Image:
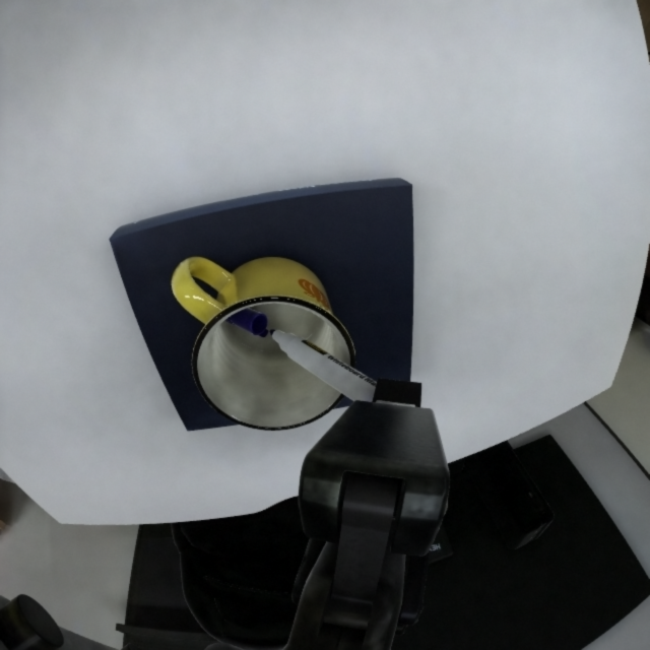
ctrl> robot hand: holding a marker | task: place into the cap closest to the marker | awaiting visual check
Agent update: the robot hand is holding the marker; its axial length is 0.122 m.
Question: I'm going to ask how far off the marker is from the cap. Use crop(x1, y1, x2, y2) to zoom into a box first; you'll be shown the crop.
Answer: crop(220, 250, 330, 360)
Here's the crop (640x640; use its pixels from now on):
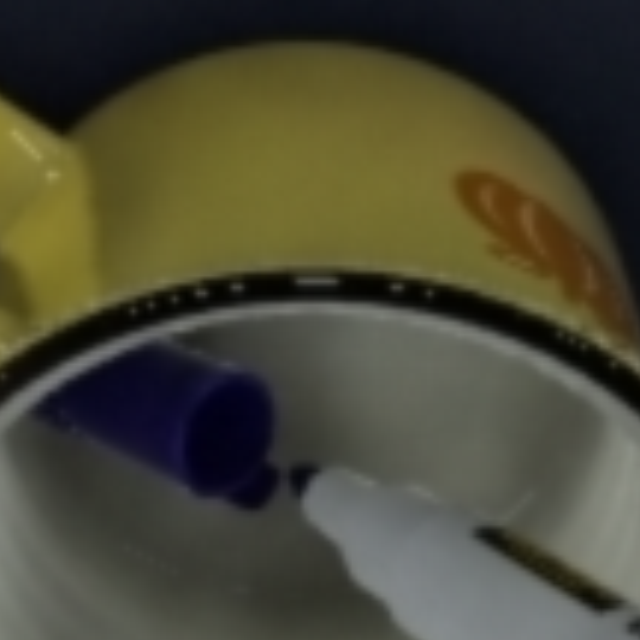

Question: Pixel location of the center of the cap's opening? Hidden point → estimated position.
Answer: (227, 435)

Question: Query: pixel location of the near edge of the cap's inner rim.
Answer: (190, 418)

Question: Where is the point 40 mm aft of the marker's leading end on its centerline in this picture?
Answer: (511, 615)

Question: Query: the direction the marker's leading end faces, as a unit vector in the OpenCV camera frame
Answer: [-0.67, -0.36, 0.65]

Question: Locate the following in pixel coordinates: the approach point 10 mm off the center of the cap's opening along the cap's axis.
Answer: (284, 460)

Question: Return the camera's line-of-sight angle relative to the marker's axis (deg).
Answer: 42°

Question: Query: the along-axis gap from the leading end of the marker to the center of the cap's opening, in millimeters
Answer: 7.4 mm

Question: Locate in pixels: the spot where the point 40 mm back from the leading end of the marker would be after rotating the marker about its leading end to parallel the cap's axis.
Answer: (552, 586)

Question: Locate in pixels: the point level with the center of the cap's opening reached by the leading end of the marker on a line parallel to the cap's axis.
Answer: (249, 452)

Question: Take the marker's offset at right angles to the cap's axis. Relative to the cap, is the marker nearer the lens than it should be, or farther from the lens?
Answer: Farther

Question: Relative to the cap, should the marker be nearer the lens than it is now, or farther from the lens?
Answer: Nearer

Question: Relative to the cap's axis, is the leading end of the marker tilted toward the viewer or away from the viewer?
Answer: Away

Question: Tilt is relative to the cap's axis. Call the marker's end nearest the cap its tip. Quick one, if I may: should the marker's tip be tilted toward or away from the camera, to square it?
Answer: Toward
